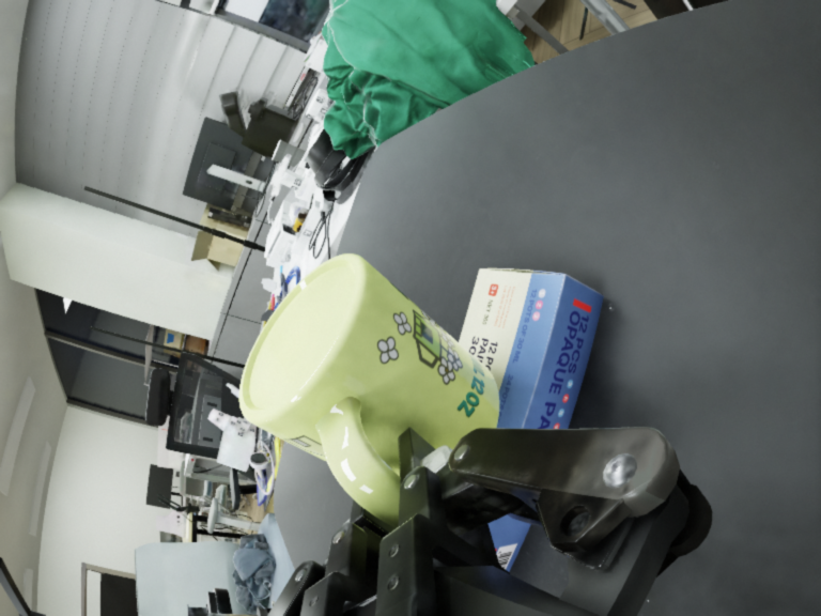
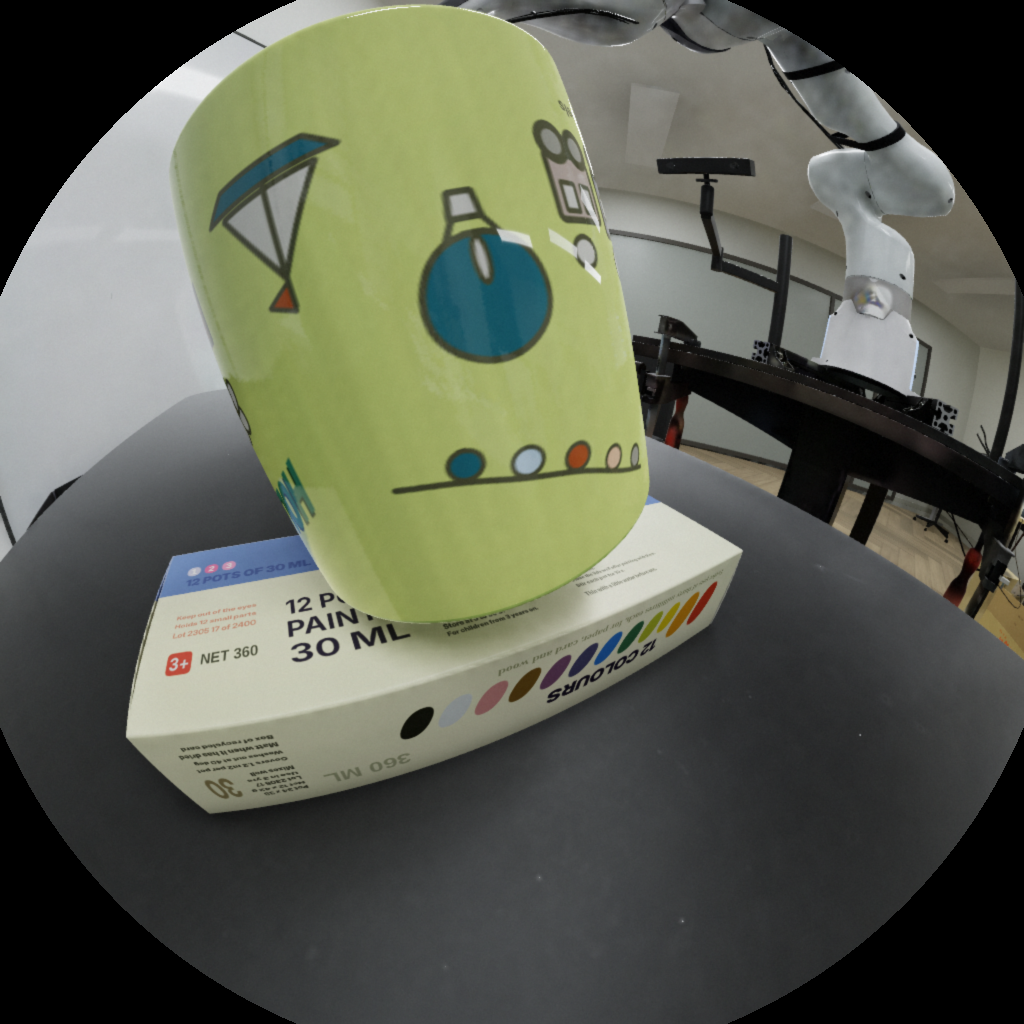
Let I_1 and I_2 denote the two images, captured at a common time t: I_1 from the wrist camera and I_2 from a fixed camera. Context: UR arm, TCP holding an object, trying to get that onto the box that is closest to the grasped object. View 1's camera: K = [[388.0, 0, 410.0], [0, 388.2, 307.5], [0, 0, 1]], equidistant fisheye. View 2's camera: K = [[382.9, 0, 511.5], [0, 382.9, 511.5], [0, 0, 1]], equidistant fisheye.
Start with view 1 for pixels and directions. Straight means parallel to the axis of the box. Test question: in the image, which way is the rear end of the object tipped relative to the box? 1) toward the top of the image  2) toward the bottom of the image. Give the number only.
1
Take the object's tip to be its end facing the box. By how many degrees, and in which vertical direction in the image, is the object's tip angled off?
18° down
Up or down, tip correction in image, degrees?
Up 18°
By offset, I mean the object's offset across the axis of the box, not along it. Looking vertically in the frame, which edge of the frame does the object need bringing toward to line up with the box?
The bottom edge
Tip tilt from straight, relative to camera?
11° away from the camera.
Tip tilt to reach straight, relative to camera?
11° toward the camera.
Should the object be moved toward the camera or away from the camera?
toward the camera
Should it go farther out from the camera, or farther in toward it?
Farther in toward the camera, 3 mm.
